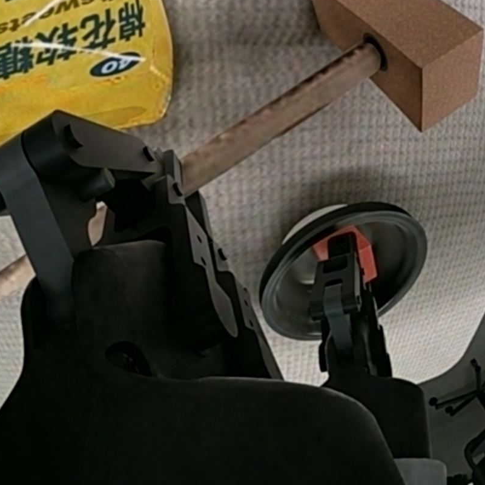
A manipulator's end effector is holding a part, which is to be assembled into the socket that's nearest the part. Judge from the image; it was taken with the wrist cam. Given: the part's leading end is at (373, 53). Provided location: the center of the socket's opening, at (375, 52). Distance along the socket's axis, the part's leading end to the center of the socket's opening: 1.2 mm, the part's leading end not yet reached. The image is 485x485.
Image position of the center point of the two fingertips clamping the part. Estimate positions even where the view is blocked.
(168, 190)

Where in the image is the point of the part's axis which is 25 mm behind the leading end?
(336, 78)

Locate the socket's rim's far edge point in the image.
(369, 55)

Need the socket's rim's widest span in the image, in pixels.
35

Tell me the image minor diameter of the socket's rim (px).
13

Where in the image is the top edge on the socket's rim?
(366, 36)

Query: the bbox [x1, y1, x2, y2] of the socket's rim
[365, 36, 385, 67]

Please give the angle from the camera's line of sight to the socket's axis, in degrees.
67.8

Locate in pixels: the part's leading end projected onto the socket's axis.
(373, 53)

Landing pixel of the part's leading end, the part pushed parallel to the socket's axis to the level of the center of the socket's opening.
(374, 52)

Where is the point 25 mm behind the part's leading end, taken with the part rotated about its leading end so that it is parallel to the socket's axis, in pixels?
(332, 76)

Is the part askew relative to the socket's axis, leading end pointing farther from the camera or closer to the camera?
Farther

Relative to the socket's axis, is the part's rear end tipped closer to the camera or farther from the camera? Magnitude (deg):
9.2 degrees closer

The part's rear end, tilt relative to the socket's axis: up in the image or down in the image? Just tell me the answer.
Down

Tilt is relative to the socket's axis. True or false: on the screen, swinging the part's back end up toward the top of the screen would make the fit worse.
False
